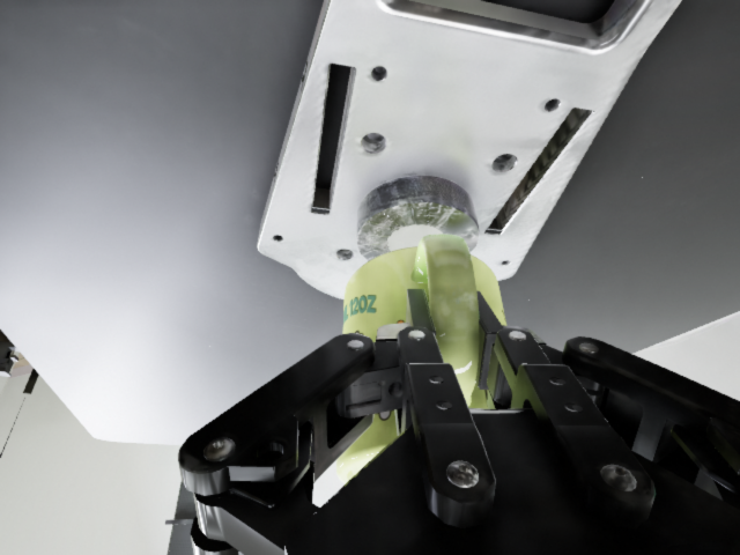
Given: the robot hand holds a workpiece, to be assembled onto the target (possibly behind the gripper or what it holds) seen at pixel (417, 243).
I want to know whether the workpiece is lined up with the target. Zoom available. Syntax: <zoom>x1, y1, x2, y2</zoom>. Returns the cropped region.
<zoom>280, 140, 530, 390</zoom>
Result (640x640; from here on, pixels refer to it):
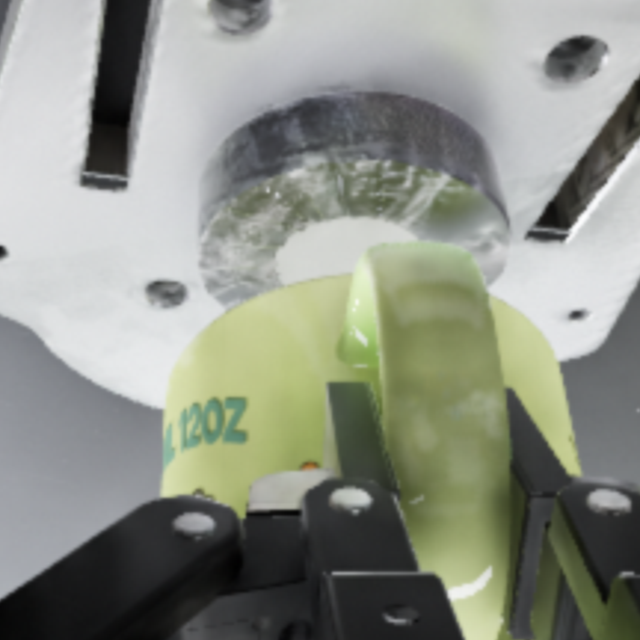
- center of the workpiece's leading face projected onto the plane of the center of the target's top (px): (351, 286)
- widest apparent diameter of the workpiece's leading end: 394 px
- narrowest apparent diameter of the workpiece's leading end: 233 px
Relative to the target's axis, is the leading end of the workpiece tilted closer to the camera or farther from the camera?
farther
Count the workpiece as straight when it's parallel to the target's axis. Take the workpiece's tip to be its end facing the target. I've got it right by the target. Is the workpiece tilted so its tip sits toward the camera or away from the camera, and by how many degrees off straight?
Tip away from the camera, 8°
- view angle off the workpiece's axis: 54°
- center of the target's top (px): (351, 265)
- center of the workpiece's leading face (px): (359, 402)
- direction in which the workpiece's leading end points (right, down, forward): [0.01, -0.78, 0.63]
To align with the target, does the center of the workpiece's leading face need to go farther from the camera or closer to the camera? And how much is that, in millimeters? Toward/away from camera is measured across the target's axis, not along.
8 mm closer
